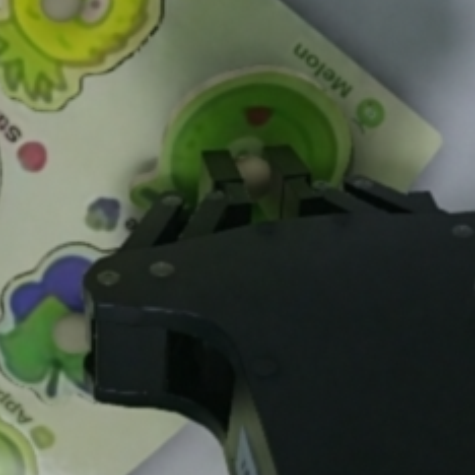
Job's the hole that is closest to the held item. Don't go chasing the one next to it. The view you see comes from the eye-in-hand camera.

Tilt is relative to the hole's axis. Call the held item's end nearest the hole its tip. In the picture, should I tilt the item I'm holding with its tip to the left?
No
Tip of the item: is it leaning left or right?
Left.
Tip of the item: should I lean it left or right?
Right.
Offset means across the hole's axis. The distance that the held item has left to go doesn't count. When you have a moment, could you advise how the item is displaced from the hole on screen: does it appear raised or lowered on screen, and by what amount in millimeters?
Raised, 2 mm
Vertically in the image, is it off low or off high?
High
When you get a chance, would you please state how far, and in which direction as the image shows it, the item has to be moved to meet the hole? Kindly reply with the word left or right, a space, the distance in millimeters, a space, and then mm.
right 4 mm
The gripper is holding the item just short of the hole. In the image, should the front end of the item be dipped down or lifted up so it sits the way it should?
down
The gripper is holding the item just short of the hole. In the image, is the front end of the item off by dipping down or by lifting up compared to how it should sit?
up
